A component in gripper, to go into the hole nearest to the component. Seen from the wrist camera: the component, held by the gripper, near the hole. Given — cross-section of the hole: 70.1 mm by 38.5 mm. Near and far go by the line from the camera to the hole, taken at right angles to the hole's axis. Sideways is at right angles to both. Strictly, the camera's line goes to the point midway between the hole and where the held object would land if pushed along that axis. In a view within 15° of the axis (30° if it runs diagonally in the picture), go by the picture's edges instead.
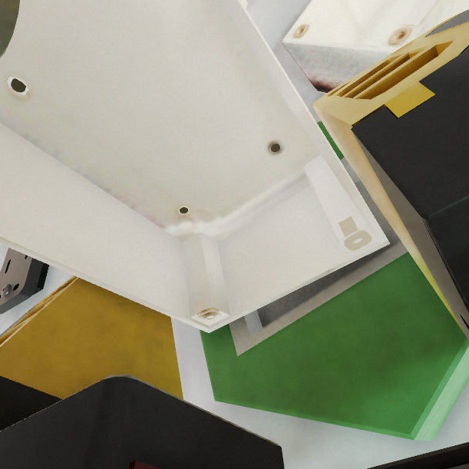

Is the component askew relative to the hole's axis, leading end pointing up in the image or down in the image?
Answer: Down
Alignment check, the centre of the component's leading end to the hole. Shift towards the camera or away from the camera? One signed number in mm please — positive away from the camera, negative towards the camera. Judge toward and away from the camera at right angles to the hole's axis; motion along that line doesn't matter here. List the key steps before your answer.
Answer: Leading end at (275, 249), hole at (307, 243)
Gap along the axis ≈ 10.2 mm
Pushed straight in, it lands at (290, 260)
Its miss has a component of 3.5 px away from the camera
Scale that way ≈ 2.17 px/mm
Offset = 3.5 / 2.17 = 1.6 mm
=> -1.6
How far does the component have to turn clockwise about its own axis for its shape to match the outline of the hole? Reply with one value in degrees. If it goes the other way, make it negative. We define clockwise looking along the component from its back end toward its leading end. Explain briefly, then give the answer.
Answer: Across its leading end, its midline runs from (202, 290) to (365, 200)
Matched to the hole, that would run from (203, 297) to (360, 193)
So it's rolled about 6° clockwise
=> -6
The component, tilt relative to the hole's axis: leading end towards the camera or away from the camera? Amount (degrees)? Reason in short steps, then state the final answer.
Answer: If it were straight, the component would be seen about 41° from end-on
It's seen about 39° from end-on
Its back end leans 41 - 39 = 2° towards the camera, so its leading end points away from the camera
=> Away, 2 degrees
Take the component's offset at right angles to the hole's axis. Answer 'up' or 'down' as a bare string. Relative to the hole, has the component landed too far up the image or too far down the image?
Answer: down
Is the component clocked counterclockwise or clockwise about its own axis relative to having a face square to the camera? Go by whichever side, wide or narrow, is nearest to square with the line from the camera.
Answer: Clockwise
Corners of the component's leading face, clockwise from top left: (197, 254), (344, 164), (390, 243), (208, 333)
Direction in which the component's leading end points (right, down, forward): [0.57, 0.42, 0.70]
